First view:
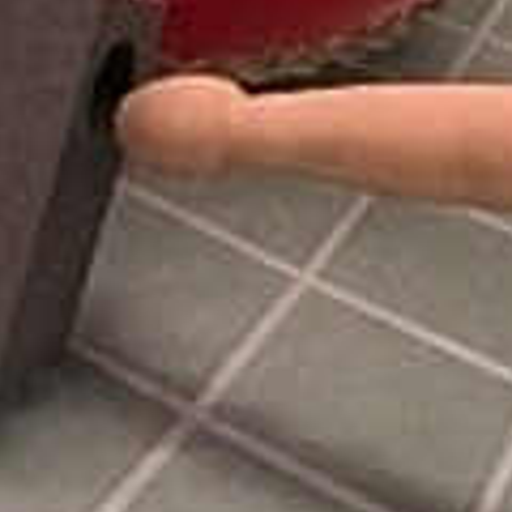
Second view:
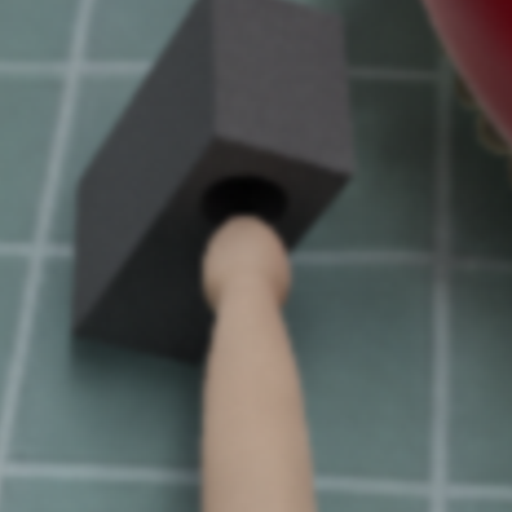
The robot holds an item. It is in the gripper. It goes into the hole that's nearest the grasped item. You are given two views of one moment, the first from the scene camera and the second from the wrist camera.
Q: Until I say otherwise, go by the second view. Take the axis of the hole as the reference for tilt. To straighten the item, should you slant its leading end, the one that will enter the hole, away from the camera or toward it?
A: toward
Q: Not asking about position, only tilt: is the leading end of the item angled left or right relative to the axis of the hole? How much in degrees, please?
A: Left, 0.6°
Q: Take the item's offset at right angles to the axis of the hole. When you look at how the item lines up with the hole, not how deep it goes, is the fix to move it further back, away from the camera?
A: No
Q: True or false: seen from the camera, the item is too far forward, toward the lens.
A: False
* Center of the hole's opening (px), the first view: [112, 88]
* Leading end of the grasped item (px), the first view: [123, 122]
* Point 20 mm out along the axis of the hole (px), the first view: [241, 132]
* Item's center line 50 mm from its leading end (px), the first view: [471, 147]
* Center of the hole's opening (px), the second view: [243, 203]
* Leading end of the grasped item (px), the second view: [244, 232]
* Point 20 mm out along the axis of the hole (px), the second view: [247, 302]
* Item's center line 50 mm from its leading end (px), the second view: [255, 438]
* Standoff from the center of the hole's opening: 2 mm
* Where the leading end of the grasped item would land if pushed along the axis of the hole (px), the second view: [243, 221]
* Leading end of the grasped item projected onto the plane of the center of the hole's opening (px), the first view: [109, 117]
